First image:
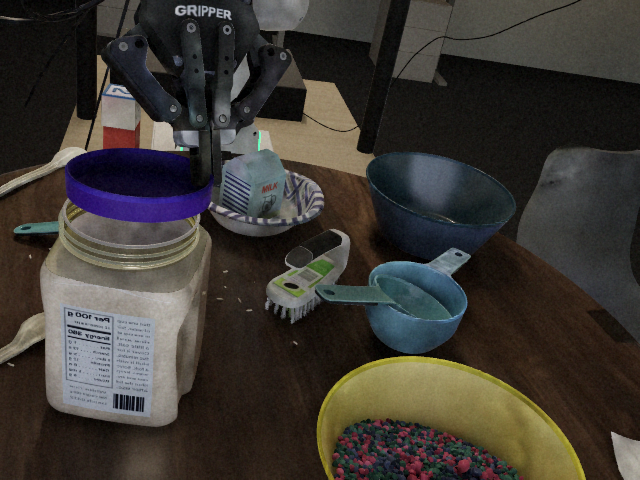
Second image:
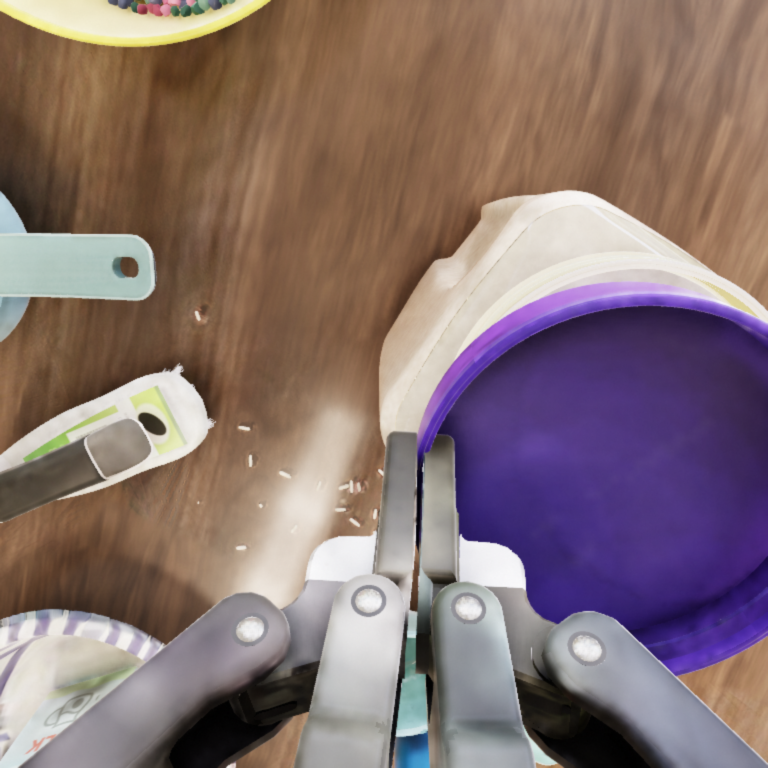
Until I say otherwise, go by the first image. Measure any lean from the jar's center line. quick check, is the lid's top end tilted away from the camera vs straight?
yes
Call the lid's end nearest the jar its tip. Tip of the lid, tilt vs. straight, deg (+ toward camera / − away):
7°
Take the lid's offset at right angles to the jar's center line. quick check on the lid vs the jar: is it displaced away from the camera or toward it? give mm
away from the camera, 7.4 mm
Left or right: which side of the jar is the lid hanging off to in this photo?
right
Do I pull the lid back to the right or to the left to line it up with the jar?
left
